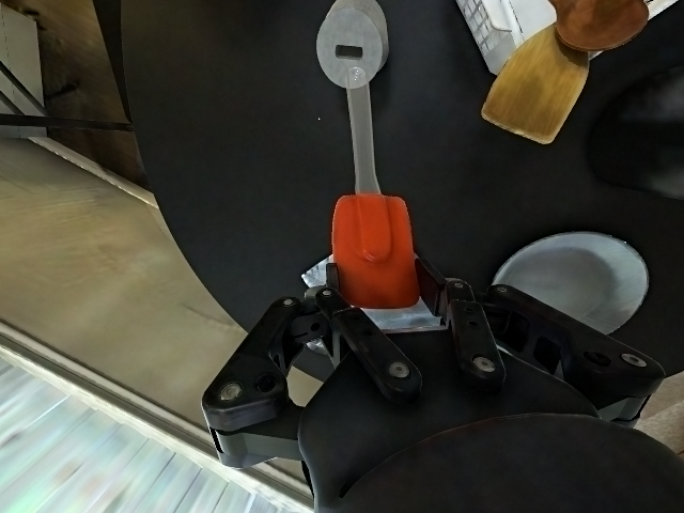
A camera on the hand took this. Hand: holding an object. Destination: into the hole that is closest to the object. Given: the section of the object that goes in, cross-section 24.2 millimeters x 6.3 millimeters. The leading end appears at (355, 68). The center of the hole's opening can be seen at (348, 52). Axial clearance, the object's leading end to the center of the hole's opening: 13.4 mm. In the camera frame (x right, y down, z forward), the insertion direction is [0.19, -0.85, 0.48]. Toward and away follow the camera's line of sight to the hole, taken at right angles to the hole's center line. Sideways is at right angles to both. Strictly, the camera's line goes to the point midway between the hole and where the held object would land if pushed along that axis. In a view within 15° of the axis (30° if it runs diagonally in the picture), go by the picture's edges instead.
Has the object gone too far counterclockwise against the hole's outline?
No
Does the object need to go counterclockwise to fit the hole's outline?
Yes
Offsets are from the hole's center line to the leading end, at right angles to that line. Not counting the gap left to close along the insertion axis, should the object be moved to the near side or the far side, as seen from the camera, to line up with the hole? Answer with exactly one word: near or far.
near
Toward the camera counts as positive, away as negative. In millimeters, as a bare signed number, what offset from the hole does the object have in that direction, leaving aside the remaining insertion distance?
-3.5
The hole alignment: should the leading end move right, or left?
left
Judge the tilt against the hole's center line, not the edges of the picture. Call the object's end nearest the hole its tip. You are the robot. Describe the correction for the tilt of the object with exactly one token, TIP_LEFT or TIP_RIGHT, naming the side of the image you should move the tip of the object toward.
TIP_RIGHT
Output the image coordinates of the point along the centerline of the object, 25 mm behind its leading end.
(357, 83)
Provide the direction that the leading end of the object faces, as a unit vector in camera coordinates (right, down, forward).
[-0.05, -0.91, 0.41]
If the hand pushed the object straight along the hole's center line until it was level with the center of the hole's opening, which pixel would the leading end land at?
(357, 61)
